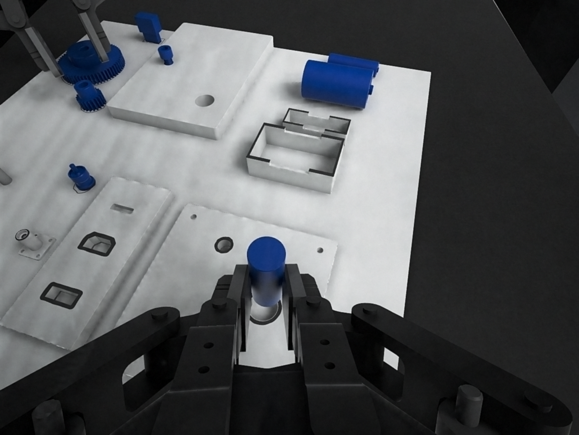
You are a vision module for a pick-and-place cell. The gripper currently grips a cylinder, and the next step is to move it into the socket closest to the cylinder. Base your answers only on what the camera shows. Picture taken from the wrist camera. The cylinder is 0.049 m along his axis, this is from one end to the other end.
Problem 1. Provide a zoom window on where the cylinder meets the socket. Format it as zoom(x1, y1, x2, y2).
zoom(220, 210, 350, 340)
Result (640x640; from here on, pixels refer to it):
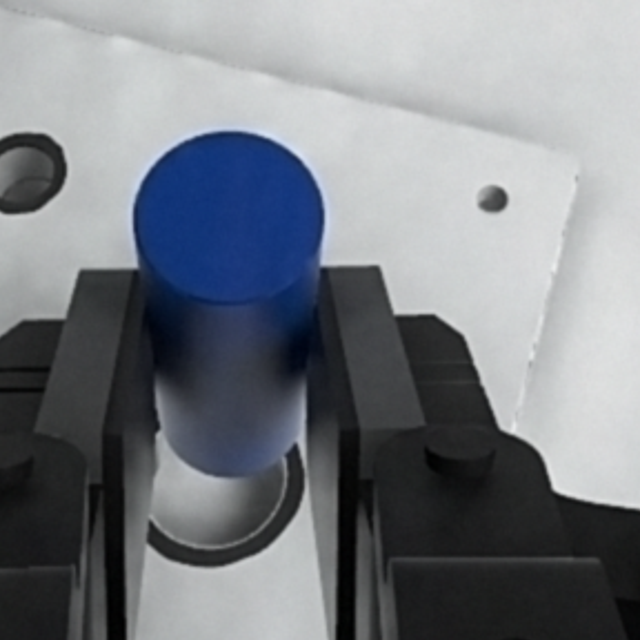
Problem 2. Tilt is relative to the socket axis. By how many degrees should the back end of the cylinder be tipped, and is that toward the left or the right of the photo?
3°, toward the left.
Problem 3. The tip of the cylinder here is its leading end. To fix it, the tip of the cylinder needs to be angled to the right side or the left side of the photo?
It needs to be angled to the right side.
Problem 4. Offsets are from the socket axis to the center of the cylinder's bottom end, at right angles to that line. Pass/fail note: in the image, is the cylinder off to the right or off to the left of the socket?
Off to the right
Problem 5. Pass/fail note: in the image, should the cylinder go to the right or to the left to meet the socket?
To the left
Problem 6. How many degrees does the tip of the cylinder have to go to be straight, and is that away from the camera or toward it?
4°, toward the camera
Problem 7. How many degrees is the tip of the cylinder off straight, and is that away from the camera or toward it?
4°, away from the camera
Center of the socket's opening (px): (212, 475)
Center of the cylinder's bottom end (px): (232, 406)
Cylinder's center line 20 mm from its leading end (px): (230, 340)
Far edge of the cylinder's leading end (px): (218, 338)
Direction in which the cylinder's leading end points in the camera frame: [-0.05, 0.52, 0.85]
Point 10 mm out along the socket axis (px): (206, 445)
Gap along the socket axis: 19.9 mm
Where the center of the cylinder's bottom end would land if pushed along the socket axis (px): (242, 469)
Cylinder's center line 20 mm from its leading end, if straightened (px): (218, 330)
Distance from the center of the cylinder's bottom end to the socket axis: 3.6 mm
